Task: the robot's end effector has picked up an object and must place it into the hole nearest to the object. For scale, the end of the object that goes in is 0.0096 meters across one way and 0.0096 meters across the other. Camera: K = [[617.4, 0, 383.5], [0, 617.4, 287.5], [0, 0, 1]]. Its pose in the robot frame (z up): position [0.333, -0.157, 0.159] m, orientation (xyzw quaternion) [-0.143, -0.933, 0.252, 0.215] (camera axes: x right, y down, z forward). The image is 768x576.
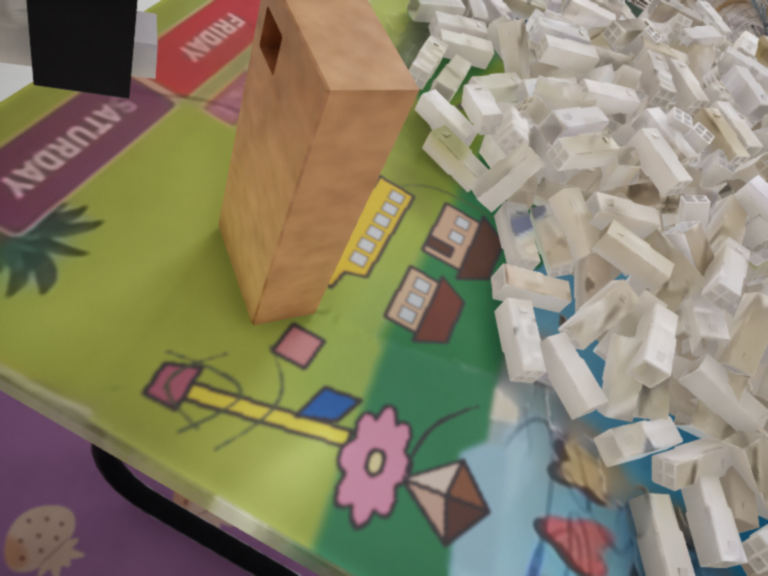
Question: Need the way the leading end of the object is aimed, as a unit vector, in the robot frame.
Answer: [-0.98, 0.19, 0.00]

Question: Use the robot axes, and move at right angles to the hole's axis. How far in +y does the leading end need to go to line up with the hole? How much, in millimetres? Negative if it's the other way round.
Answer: -3.1

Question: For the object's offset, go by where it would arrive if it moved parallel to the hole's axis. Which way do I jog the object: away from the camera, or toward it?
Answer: away

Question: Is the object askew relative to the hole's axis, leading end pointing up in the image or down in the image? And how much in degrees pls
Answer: 7° down

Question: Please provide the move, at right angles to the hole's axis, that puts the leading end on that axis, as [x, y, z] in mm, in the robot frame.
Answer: [0.0, -3.1, -0.4]

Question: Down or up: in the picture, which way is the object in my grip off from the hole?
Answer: down

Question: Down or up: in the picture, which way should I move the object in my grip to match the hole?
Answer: up

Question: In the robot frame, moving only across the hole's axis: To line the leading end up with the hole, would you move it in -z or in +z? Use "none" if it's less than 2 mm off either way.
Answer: none

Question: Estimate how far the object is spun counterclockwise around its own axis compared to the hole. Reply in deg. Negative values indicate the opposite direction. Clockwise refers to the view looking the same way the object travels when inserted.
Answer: -8

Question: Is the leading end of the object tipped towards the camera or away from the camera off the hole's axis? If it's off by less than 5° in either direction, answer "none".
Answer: towards

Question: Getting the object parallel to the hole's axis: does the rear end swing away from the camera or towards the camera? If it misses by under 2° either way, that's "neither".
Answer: towards

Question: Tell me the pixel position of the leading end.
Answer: [155, 46]

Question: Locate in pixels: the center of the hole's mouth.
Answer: [270, 41]

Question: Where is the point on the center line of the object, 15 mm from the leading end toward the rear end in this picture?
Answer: [68, 34]

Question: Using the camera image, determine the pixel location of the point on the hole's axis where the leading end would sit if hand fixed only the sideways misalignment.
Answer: [152, 37]

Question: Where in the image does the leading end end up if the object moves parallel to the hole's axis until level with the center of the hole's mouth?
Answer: [275, 49]

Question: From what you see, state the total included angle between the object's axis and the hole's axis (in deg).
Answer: 11
